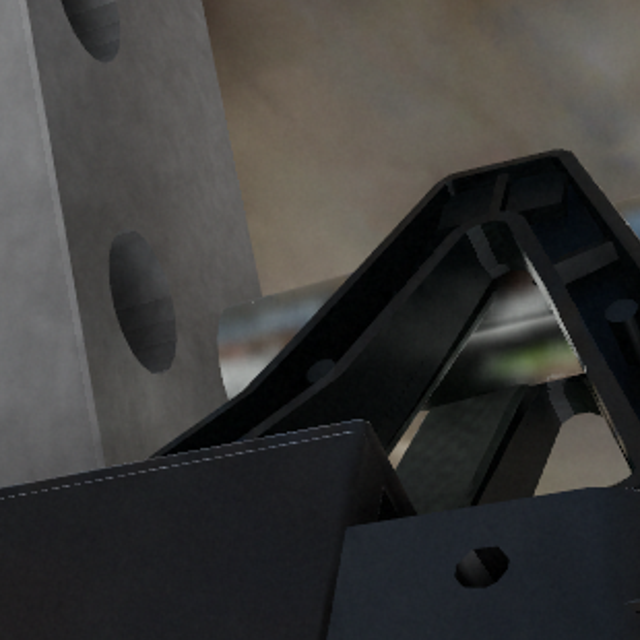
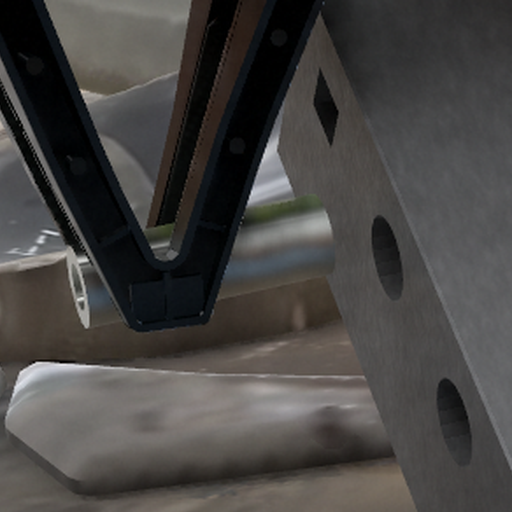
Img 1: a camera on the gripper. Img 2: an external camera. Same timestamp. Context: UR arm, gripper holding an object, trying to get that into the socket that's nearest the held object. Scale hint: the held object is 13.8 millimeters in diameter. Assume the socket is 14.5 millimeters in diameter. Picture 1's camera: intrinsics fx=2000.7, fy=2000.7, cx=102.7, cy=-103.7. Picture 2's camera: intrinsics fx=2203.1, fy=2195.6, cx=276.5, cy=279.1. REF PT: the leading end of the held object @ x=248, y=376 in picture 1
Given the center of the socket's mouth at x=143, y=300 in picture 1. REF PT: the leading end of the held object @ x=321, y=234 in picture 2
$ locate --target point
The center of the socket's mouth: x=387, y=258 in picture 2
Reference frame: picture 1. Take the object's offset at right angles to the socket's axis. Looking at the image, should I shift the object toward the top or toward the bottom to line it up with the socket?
Shift it toward the top of the image.

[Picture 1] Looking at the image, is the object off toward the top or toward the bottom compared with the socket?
It's off toward the bottom of the image.

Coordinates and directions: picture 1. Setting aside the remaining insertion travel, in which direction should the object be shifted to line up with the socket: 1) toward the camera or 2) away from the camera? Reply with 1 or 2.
1

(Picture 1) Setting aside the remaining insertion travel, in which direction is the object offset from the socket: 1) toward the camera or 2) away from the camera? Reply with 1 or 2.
2
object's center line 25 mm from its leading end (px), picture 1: x=493, y=314
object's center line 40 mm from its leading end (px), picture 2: x=89, y=284
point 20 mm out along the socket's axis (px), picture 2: x=272, y=282
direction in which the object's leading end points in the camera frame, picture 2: [0.95, -0.21, 0.24]
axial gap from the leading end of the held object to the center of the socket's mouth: 8.1 mm
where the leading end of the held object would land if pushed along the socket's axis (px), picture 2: x=366, y=225
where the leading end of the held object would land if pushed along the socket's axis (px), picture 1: x=173, y=395

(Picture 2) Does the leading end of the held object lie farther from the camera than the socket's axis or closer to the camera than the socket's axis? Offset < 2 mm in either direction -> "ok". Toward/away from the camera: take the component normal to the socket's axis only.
farther

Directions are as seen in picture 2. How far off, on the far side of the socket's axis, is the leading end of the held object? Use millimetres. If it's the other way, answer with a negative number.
+7.5
